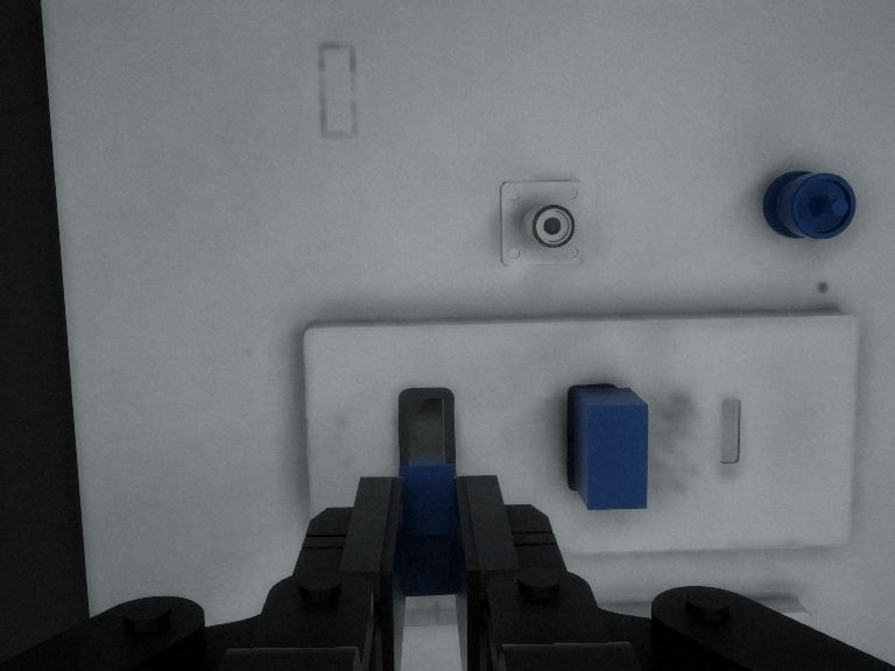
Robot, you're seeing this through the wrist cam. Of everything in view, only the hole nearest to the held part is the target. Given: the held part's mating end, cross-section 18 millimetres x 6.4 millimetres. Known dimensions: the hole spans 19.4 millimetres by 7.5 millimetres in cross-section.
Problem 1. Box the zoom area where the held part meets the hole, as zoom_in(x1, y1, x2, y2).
zoom_in(280, 330, 580, 630)
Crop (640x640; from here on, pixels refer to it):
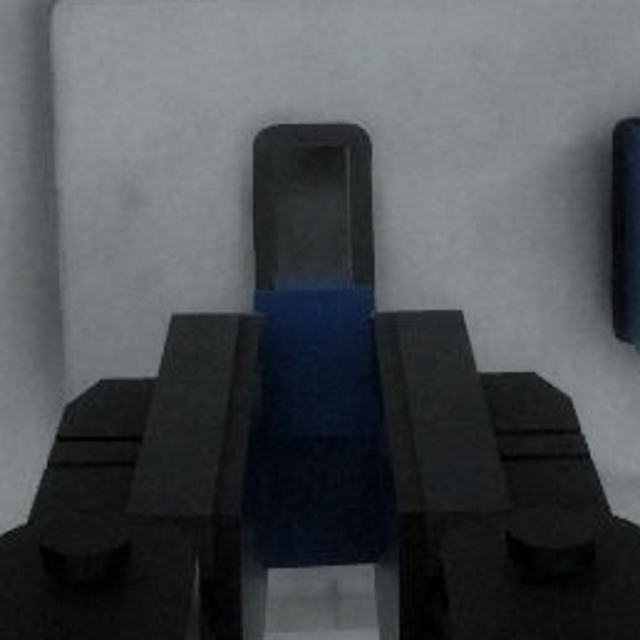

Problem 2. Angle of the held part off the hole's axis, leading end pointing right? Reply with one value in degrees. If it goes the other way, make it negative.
1

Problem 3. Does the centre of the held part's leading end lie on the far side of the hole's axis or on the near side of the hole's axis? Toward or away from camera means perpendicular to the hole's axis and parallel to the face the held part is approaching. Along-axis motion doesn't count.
Far side

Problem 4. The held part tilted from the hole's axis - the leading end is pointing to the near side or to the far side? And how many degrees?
Near side, 1°

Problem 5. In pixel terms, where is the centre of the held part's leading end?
(318, 373)

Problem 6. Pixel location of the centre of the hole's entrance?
(313, 241)

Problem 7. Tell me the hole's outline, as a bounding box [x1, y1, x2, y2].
[273, 144, 353, 337]

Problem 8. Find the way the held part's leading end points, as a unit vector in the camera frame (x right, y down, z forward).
[-0.02, -0.17, 0.99]

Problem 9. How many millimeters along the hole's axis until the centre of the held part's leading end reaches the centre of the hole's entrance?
33 mm

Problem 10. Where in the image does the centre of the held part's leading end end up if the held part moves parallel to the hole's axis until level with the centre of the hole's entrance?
(310, 266)
